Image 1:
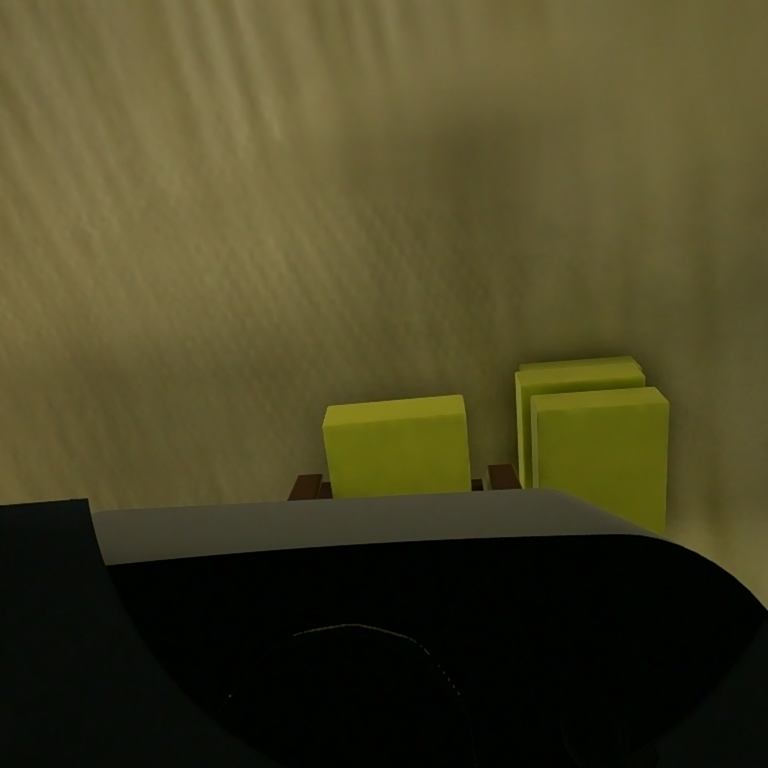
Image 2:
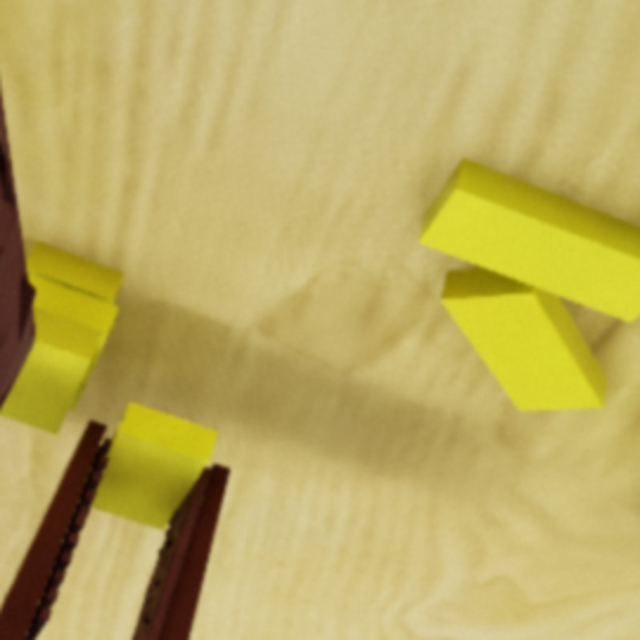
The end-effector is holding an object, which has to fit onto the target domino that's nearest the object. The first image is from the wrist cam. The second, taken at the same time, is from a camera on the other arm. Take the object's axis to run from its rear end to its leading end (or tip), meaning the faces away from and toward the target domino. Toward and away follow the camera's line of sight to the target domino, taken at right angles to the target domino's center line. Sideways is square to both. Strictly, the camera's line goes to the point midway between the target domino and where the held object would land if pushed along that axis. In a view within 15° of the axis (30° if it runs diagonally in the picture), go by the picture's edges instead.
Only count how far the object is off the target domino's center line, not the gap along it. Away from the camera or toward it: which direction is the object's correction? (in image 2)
Toward the camera.

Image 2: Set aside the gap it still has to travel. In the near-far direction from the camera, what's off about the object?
It's too far from the camera.

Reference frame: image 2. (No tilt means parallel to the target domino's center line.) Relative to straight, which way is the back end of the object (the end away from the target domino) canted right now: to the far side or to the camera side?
Camera side

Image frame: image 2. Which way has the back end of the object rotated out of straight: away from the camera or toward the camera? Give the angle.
Toward the camera, 2°

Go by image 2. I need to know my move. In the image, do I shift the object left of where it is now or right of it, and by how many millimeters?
Left of it, 31 mm

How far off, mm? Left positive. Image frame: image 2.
-31 mm
